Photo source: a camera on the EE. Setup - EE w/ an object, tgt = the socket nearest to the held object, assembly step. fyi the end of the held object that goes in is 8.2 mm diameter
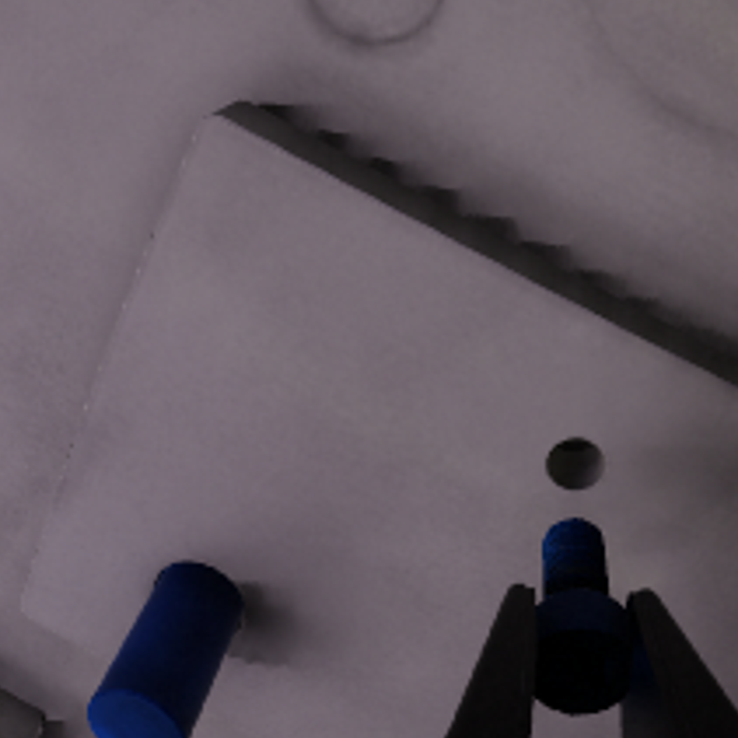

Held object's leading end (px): (573, 541)
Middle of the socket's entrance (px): (576, 465)
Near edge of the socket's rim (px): (575, 439)
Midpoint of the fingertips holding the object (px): (574, 605)
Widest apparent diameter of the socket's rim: 58 px
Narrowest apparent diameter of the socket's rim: 50 px
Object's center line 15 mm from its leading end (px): (576, 606)
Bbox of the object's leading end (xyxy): [542, 515, 604, 567]
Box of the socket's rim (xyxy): [547, 439, 604, 490]
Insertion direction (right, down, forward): [-0.03, -0.27, 0.96]
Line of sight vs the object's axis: 31°
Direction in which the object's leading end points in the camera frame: [-0.05, -0.26, 0.97]
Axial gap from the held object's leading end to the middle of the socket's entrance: 28.2 mm
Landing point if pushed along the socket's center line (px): (571, 446)
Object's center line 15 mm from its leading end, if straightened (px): (574, 607)
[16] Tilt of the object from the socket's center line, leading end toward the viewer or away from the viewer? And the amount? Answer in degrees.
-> 1° away
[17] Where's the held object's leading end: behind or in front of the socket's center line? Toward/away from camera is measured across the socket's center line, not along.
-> In front
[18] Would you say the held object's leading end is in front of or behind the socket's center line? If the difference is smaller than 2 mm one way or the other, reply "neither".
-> In front
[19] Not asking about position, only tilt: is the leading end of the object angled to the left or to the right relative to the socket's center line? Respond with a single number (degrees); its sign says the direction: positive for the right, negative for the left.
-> -1
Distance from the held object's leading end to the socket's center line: 3.4 mm
